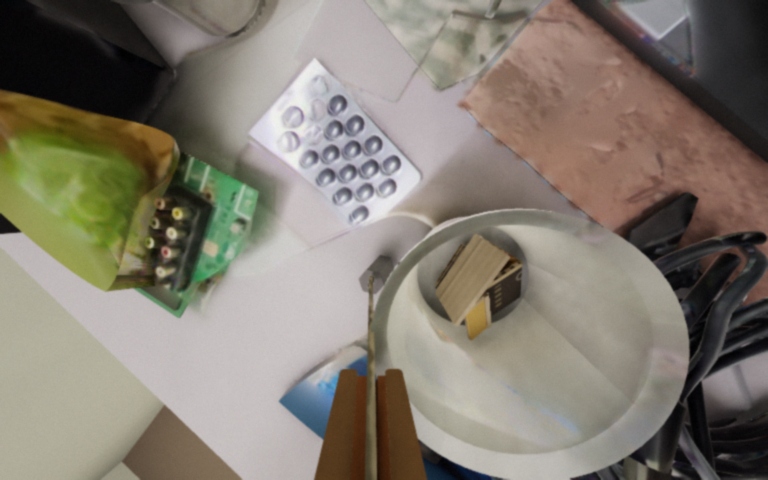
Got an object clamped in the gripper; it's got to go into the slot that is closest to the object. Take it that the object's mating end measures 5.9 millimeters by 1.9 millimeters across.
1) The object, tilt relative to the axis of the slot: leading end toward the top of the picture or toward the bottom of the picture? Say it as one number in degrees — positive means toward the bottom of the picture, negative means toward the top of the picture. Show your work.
Leading end at (370,277)
50 mm back along its center line: (370,332)
If it were straight, that would be at (337,320)
The difference has a component of 11.5 px toward the bottom of the picture
At about 2.63 px/mm, that's 11.5 / 2.63 = 4.4 mm
Its back end leans asin(4.4 / 50) = 5° that way, so its leading end points toward the top of the picture
Answer: -5
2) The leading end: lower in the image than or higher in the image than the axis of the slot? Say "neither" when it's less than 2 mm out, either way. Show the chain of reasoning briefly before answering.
Leading end at (370,277), slot at (371,282)
Gap along the axis ≈ 1.7 mm
Pushed straight in, it lands at (371,276)
Its miss has a component of 5.2 px toward the top of the picture
Scale that way ≈ 1.73 px/mm
Offset = 5.2 / 1.73 = 3.0 mm
Answer: Higher
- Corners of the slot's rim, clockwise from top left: (369,275), (374,277), (372,288), (367,287)
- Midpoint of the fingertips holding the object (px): (370,391)
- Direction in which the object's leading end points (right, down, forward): [-0.05, -0.24, 0.97]
